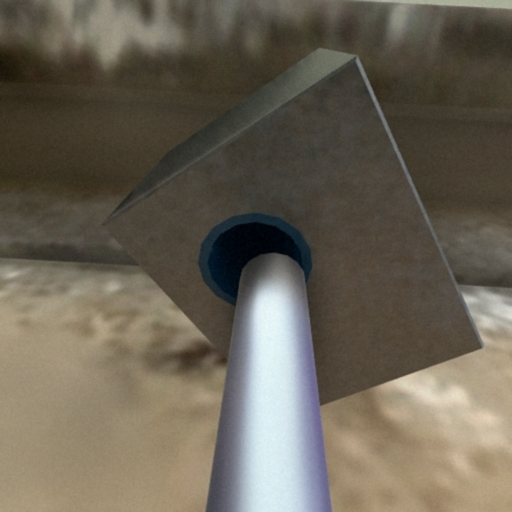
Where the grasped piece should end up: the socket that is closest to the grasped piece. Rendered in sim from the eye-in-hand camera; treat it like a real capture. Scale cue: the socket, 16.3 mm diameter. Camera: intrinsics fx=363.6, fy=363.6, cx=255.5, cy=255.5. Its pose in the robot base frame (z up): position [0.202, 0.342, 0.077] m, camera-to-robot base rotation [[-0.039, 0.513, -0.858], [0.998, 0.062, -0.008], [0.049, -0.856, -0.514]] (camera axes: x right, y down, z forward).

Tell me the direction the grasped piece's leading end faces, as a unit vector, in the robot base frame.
[-1.00, 0.01, 0.00]
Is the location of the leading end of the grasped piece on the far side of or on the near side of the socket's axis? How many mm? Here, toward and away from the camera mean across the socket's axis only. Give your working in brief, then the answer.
Leading end at (272, 280), socket at (254, 265)
Gap along the axis ≈ 1.3 mm
Pushed straight in, it lands at (272, 276)
Its miss has a component of 10.7 px to the far side
Scale that way ≈ 4.75 px/mm
Offset = 10.7 / 4.75 = 2.3 mm
So: 2.3 mm to the far side
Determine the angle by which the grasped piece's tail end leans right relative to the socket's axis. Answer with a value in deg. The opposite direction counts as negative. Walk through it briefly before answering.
Leading end at (272, 280)
30 mm back along its center line: (270, 446)
If it were straight, that would be at (272, 445)
The difference has a component of 2.3 px left
At about 9.62 px/mm, that's 2.3 / 9.62 = 0.2 mm
Its tail end leans asin(0.2 / 30) = 0° that way
So: 0
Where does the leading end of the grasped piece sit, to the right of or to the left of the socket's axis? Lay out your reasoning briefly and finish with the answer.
Leading end at (272, 280), socket at (254, 265)
Gap along the axis ≈ 1.3 mm
Pushed straight in, it lands at (272, 276)
Its miss has a component of 18.0 px right
Scale that way ≈ 5.67 px/mm
Offset = 18.0 / 5.67 = 3.2 mm
So: right
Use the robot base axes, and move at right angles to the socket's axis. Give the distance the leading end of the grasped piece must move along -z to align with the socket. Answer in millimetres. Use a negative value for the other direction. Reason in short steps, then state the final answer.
Move right ≈ -3.2 mm, along [0.00, 1.00, 0.03]
Move to the far side ≈ -2.3 mm, along [0.00, 0.03, -1.00]
z: -3.2 × 0.03 + -2.3 × -1.0 = 2.2 mm
So: -2.2
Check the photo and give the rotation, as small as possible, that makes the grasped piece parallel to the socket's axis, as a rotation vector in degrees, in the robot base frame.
[0, 0, 0]
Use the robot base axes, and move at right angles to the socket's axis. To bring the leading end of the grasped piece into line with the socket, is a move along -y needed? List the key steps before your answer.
Move right ≈ -3.2 mm, along [0.00, 1.00, 0.03]
Move to the far side ≈ -2.3 mm, along [0.00, 0.03, -1.00]
y: -3.2 × 1.0 + -2.3 × 0.03 = -3.3 mm
So: yes
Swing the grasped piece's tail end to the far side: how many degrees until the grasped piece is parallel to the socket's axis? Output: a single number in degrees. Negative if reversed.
0
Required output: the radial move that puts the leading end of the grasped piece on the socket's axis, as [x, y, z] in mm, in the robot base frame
[0.0, -3.2, 2.2]
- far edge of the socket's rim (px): (254, 302)
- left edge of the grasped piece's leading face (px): (239, 279)
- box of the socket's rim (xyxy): [207, 222, 302, 302]
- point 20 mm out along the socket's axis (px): (248, 348)
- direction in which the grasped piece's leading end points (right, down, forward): [0.05, -0.52, 0.86]
